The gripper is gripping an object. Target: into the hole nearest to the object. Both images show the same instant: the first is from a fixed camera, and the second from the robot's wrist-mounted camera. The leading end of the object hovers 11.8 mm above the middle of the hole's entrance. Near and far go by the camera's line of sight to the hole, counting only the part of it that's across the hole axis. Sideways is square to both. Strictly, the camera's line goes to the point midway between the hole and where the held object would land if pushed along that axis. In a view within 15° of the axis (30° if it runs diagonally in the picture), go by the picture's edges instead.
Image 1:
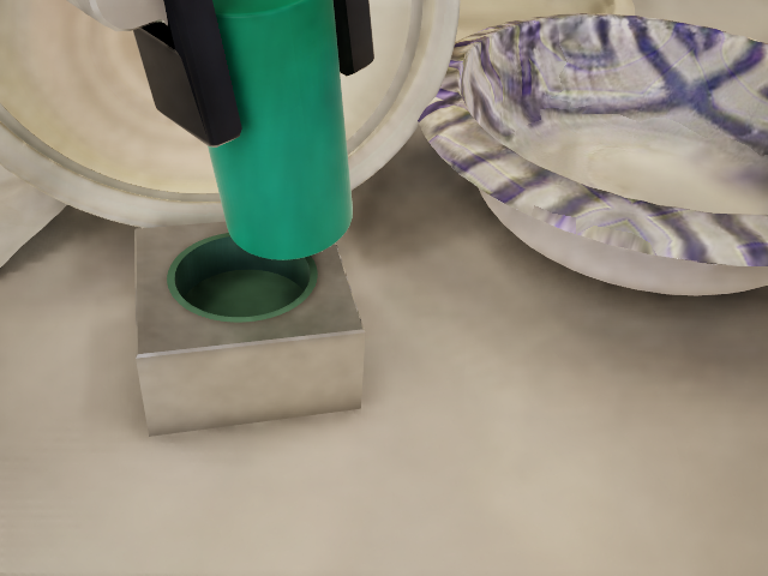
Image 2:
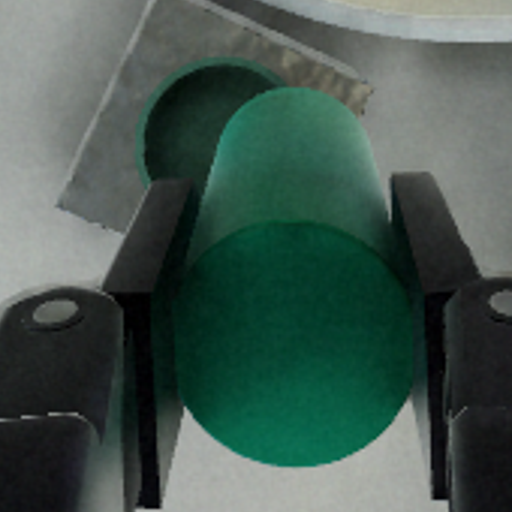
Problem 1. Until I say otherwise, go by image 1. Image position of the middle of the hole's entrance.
[243, 273]
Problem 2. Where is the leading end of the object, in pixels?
[290, 216]
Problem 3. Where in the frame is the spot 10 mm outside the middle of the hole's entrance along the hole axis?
[241, 238]
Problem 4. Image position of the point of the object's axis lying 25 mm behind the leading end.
[275, 128]
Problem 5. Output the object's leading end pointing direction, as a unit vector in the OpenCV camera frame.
[0.04, 0.69, 0.73]
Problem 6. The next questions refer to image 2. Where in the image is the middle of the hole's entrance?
[222, 143]
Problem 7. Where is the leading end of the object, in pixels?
[294, 163]
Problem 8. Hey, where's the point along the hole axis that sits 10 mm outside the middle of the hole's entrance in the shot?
[226, 158]
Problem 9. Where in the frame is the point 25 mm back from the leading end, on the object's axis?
[294, 220]
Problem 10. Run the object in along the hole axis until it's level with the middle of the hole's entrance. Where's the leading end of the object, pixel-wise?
[284, 145]
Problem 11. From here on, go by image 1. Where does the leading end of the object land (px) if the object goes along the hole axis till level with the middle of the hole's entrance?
[290, 257]
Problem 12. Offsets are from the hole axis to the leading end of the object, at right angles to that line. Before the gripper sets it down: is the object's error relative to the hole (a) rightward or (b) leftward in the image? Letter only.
a
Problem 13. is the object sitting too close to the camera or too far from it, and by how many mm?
too far from the camera, 5.8 mm
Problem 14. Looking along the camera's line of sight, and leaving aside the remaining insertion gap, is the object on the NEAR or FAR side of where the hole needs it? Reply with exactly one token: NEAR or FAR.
FAR
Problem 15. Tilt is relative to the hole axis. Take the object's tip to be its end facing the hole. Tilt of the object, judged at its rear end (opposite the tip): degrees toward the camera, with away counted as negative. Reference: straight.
7°
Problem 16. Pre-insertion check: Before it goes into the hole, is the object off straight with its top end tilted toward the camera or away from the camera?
Its top end is tilted 7° toward the camera.
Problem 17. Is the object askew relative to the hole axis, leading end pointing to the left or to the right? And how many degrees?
Right, 7 degrees
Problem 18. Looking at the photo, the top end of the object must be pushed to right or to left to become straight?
right
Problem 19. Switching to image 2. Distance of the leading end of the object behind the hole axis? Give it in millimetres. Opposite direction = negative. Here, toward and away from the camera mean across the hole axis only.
5.7
